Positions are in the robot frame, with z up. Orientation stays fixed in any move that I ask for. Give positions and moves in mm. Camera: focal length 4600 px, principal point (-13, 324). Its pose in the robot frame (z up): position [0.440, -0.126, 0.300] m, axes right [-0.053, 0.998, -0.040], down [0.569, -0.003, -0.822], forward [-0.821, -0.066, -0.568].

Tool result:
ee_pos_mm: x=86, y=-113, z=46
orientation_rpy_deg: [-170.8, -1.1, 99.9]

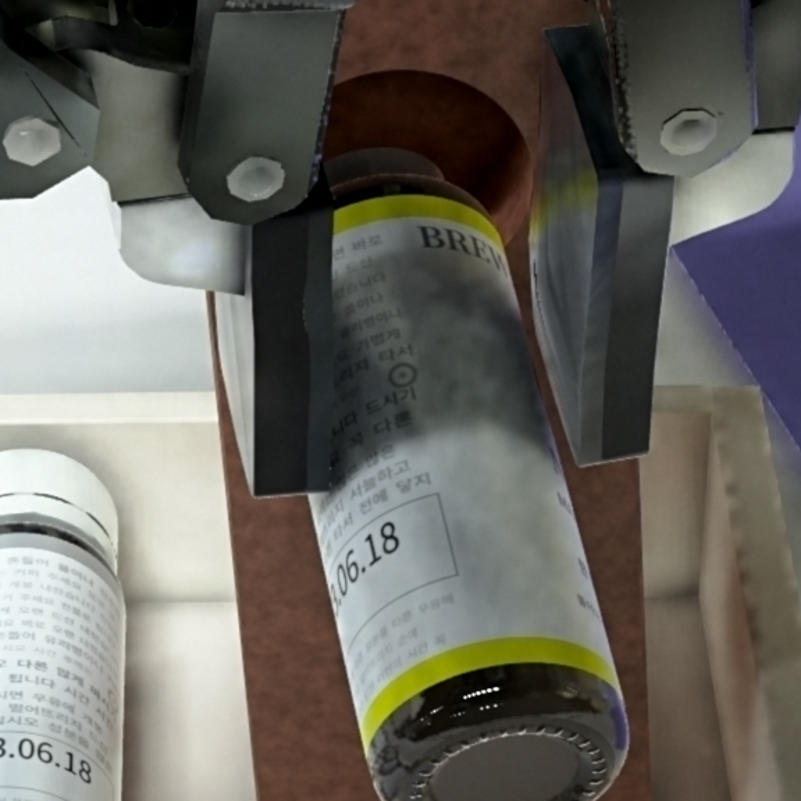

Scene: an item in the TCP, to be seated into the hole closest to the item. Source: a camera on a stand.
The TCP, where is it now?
x=86, y=-113, z=46
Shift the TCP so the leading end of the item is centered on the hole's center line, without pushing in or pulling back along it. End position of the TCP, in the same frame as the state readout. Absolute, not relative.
x=86, y=-109, z=44
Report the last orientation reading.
[-170.8, -1.1, 99.9]
